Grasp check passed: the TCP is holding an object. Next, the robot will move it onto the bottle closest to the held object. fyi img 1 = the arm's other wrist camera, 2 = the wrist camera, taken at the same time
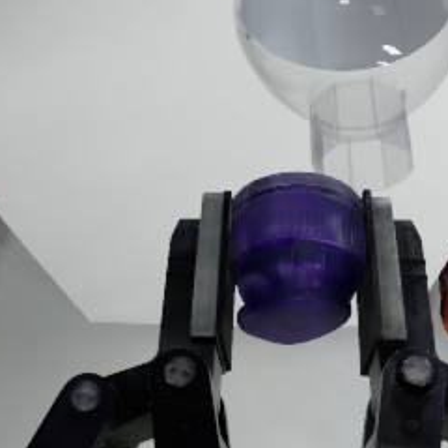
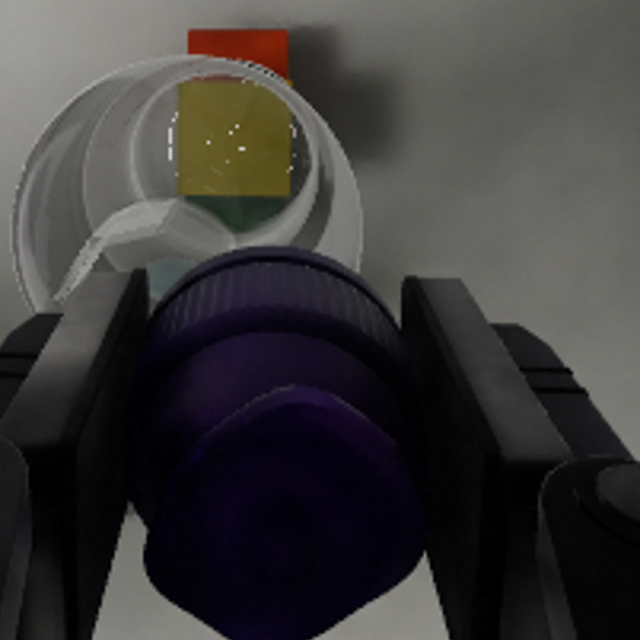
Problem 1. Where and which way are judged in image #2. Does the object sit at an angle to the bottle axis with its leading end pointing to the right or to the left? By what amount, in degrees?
Left, 2 degrees

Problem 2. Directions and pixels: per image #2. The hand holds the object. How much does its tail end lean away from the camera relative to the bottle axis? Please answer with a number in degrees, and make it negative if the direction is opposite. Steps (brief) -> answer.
Leading end at [272, 374]
20 mm back along its center line: [274, 477]
If it were straight, that would be at [273, 457]
The difference has a component of 20.0 px further from the camera
At about 10.16 px/mm, that's 20.0 / 10.16 = 2.0 mm
Its tail end leans asin(2.0 / 20) = 6° that way, so its leading end points nearer to the camera
Answer: 6

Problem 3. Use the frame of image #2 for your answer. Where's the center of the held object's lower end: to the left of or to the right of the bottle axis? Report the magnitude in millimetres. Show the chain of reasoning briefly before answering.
Leading end at [272, 374], bottle at [146, 320]
Gap along the axis ≈ 14.0 mm
Pushed straight on, it lands at [271, 334]
Its miss has a component of 125.2 px to the right
Scale that way ≈ 7.34 px/mm
Offset = 125.2 / 7.34 = 17.1 mm
Answer: Right, 17.1 mm
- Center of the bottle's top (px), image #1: [363, 167]
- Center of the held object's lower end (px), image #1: [296, 213]
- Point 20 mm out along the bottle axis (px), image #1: [369, 239]
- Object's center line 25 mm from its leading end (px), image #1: [297, 309]
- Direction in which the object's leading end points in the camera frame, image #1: [0.01, -0.85, 0.53]
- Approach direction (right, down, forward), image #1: [0.01, -0.90, 0.44]
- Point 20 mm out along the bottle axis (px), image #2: [119, 378]
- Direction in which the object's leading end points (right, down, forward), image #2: [0.05, -0.21, 0.98]
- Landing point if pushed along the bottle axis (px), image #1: [295, 163]

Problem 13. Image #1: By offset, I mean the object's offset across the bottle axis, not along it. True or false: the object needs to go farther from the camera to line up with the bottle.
True

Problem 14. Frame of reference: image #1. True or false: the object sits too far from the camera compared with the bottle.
False
